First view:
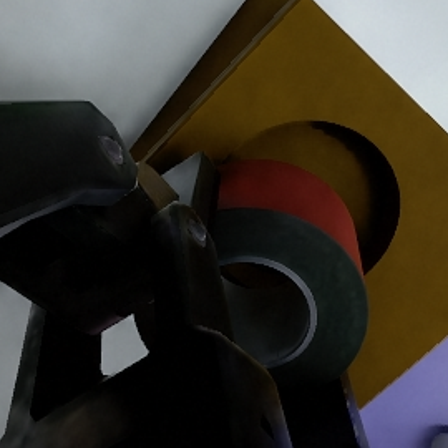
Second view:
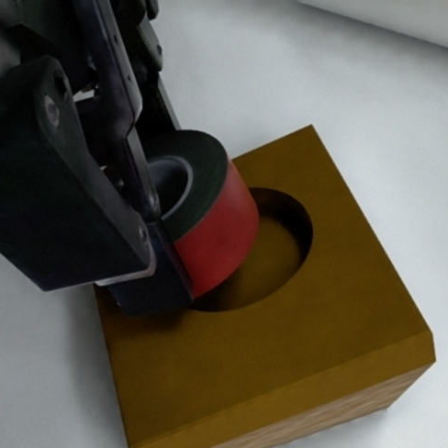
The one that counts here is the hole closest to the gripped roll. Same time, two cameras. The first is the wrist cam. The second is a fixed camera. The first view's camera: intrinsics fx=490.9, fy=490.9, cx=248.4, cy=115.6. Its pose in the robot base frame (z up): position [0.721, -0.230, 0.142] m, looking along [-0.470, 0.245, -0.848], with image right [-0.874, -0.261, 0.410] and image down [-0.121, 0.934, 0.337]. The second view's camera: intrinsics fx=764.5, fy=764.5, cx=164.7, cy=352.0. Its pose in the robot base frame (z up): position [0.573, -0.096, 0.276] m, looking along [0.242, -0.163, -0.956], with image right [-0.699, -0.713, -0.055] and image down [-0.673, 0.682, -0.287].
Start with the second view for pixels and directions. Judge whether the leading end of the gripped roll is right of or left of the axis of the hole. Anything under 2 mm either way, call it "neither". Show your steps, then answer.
Leading end at [184, 242], hole at [231, 246]
Gap along the axis ≈ 5.6 mm
Pushed straight in, it lands at [190, 253]
Its miss has a component of 40.2 px left
Scale that way ≈ 3.03 px/mm
Offset = 40.2 / 3.03 = 13.3 mm
So: Left
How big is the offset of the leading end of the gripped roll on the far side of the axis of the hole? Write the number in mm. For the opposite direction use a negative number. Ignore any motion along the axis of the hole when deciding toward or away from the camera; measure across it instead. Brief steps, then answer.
The second view: leading end at [184, 242], hole at [231, 246]
The first view: leading end at [257, 247], hole at [302, 214]
Let g be the gap along the axis, d the offset away from the second view's camera, and s the offset to the right in the second view
s ≈ -13.3 mm
In the second view it looks 7.4 mm out along the axis: 0.7 g + 0.71 d + 0.03 s = 7.4
In the first view it looks 5.5 mm out along the axis: 0.45 g - 0.73 d - 0.52 s = 5.5
Solving: g = 5.6 mm, d = 5.4 mm
So: 5.4
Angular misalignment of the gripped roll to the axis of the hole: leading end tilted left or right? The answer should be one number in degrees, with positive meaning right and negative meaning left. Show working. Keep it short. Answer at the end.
Leading end at [184, 242]
10 mm back along its center line: [171, 222]
If it were straight, that would be at [174, 221]
The difference has a component of 3.5 px left
At about 3.14 px/mm, that's 3.5 / 3.14 = 1.1 mm
Its tail end leans asin(1.1 / 10) = 6° that way, so its leading end points right
So: 6
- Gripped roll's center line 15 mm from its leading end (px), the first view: [252, 283]
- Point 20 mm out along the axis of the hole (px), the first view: [312, 252]
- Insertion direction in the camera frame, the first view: [-0.01, -0.26, 0.97]
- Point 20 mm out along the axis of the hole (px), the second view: [213, 204]
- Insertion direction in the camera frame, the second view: [0.34, 0.54, 0.77]
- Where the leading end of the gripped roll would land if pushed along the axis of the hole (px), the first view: [256, 236]
